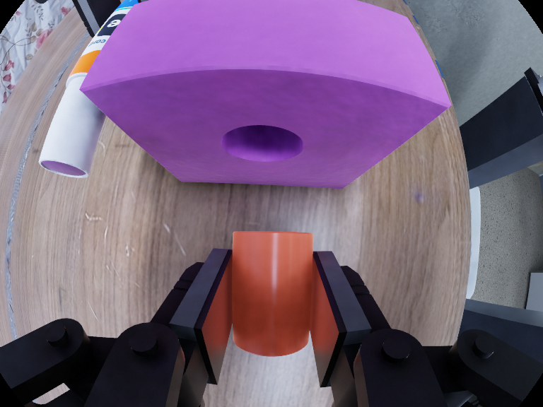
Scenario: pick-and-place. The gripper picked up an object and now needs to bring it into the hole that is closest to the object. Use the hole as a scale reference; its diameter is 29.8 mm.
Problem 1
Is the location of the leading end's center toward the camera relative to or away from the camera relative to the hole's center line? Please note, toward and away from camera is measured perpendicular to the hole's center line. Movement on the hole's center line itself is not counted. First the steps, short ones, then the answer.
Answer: Leading end at [273, 233], hole at [262, 146]
Gap along the axis ≈ 30.7 mm
Pushed straight in, it lands at [276, 143]
Its miss has a component of 3.8 px toward the camera
Scale that way ≈ 1.23 px/mm
Offset = 3.8 / 1.23 = 3.1 mm
So: Toward
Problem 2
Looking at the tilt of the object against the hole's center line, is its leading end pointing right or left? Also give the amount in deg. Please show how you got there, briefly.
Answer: Leading end at [273, 233]
30 mm back along its center line: [271, 324]
If it were straight, that would be at [269, 325]
The difference has a component of 1.6 px right
At about 3.13 px/mm, that's 1.6 / 3.13 = 0.5 mm
Its tail end leans asin(0.5 / 30) = 1° that way, so its leading end points left
So: Left, 1°
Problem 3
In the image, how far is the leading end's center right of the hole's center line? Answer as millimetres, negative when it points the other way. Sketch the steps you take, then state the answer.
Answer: Leading end at [273, 233], hole at [262, 146]
Gap along the axis ≈ 30.7 mm
Pushed straight in, it lands at [276, 143]
Its miss has a component of 13.6 px right
Scale that way ≈ 2.84 px/mm
Offset = 13.6 / 2.84 = 4.8 mm
So: 4.8
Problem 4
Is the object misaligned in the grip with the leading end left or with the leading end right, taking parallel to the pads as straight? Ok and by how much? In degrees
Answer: 0°
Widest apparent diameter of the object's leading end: 80 px
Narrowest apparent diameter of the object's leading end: 3 px
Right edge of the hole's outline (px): [303, 148]
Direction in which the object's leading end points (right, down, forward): [0.02, -0.99, 0.17]
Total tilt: 1°
